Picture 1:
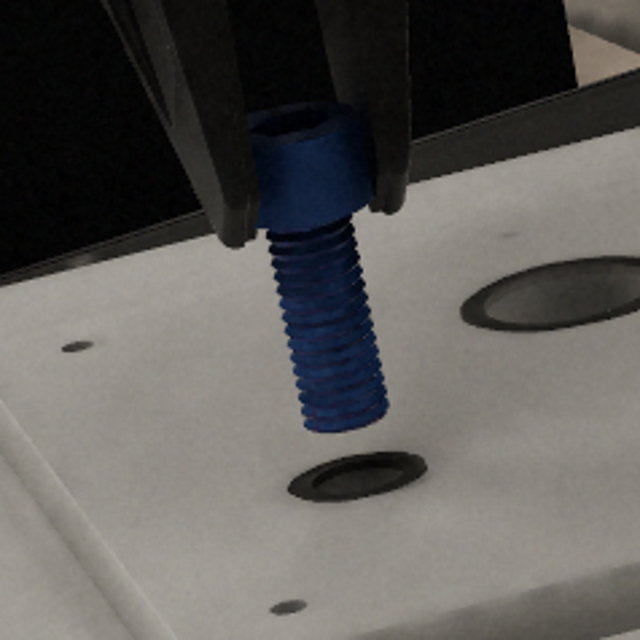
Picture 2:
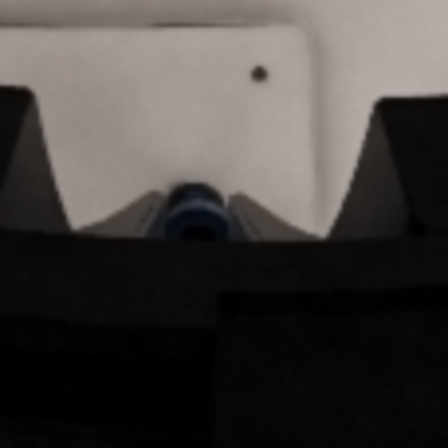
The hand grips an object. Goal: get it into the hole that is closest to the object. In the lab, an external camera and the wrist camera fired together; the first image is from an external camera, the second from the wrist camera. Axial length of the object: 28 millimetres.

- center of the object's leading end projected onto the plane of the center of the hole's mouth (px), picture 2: (196, 203)
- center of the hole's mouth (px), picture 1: (358, 476)
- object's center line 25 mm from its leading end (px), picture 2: (195, 236)
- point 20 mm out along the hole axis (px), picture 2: (195, 233)
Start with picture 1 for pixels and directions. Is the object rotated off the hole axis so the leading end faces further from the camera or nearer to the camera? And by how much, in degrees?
further, 1 deg
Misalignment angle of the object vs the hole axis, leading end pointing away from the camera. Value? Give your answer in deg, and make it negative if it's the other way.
+1
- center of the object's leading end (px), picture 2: (197, 209)
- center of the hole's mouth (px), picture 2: (195, 211)
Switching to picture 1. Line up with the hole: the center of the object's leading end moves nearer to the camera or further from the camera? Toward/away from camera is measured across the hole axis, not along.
further
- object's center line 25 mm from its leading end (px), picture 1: (303, 159)
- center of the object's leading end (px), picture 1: (347, 418)
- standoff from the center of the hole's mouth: 6 mm
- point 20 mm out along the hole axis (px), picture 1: (319, 271)
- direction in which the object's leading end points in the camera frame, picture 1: [0.17, 0.90, 0.40]
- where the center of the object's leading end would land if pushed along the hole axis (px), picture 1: (359, 482)
